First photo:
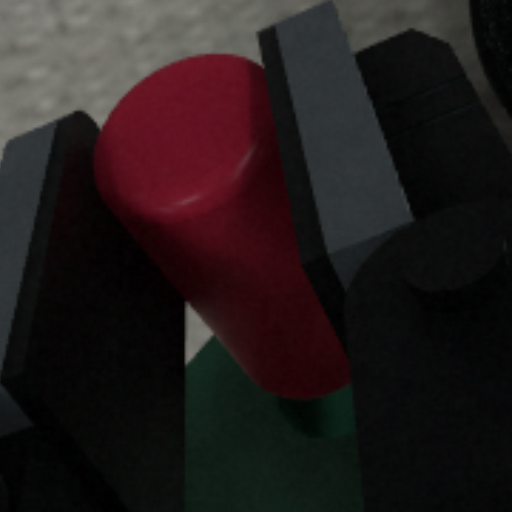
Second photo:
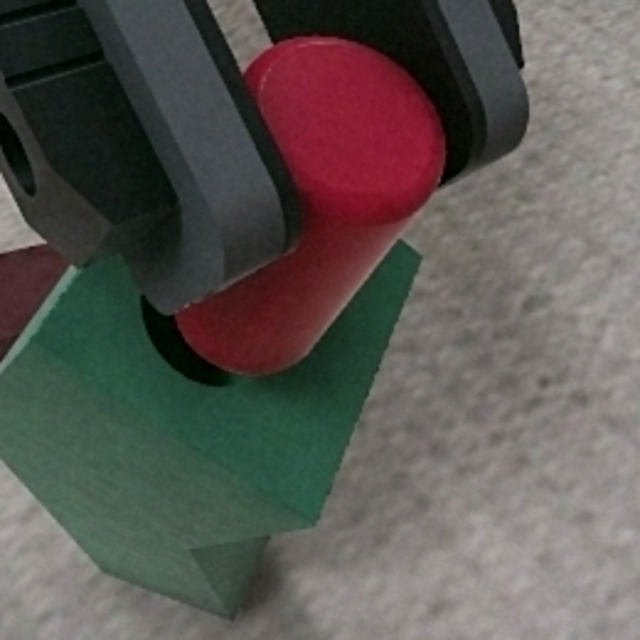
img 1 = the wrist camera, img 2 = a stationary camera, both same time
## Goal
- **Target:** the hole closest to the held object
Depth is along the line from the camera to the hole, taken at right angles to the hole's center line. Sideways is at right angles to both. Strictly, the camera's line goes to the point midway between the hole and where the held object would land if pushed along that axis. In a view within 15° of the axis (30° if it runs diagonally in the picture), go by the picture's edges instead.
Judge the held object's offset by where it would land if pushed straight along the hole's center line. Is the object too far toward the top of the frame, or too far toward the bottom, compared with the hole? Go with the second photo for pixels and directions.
Too far toward the bottom
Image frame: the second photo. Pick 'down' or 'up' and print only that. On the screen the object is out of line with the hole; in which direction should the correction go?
up
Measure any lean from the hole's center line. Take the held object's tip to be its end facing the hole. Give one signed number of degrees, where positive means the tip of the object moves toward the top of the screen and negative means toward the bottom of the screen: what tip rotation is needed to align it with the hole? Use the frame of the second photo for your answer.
13.0
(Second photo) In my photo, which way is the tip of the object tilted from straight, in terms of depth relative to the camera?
Away from the camera
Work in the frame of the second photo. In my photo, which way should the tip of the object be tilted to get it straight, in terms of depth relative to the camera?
Toward the camera
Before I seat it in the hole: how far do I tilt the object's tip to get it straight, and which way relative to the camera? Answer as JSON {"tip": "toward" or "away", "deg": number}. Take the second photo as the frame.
{"tip": "toward", "deg": 7.5}
